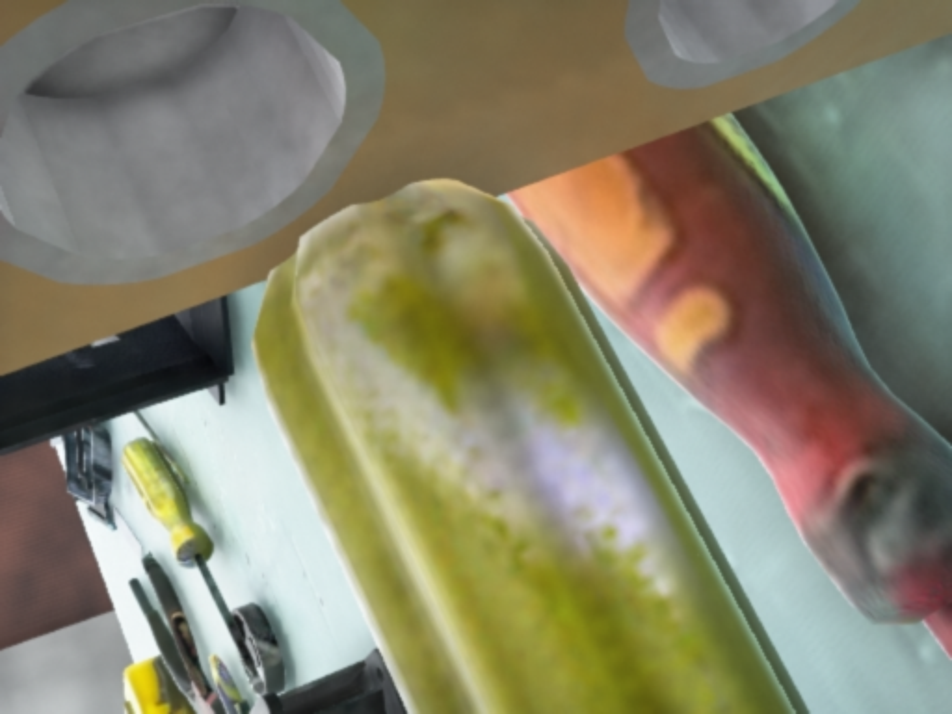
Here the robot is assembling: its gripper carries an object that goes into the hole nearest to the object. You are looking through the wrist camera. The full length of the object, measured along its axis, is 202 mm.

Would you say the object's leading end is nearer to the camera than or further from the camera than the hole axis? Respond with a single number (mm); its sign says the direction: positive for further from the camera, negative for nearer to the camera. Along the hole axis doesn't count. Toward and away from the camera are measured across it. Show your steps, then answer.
Leading end at [371, 242], hole at [178, 145]
Gap along the axis ≈ 10.1 mm
Pushed straight in, it lands at [306, 116]
Its miss has a component of 26.6 px further from the camera
Scale that way ≈ 10.16 px/mm
Offset = 26.6 / 10.16 = 2.6 mm
So: +2.6
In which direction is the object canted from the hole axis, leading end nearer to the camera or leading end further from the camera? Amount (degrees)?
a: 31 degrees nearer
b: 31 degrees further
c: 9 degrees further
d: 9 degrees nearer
d
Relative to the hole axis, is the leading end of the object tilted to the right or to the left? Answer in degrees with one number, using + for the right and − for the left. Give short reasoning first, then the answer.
Leading end at [371, 242]
20 mm back along its center line: [525, 547]
If it were straight, that would be at [524, 538]
The difference has a component of 0.2 px to the right
At about 18.45 px/mm, that's 0.2 / 18.45 = 0.0 mm
Its tail end leans asin(0.0 / 20) = 0° that way
So: 0
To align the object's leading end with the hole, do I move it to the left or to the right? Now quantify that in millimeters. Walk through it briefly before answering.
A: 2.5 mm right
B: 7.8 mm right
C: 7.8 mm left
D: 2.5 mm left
Leading end at [371, 242], hole at [178, 145]
Gap along the axis ≈ 10.1 mm
Pushed straight in, it lands at [306, 116]
Its miss has a component of 127.7 px to the right
Scale that way ≈ 16.38 px/mm
Offset = 127.7 / 16.38 = 7.8 mm
So: C
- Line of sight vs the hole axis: 52 degrees
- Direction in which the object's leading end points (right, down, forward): [-0.45, -0.87, 0.23]
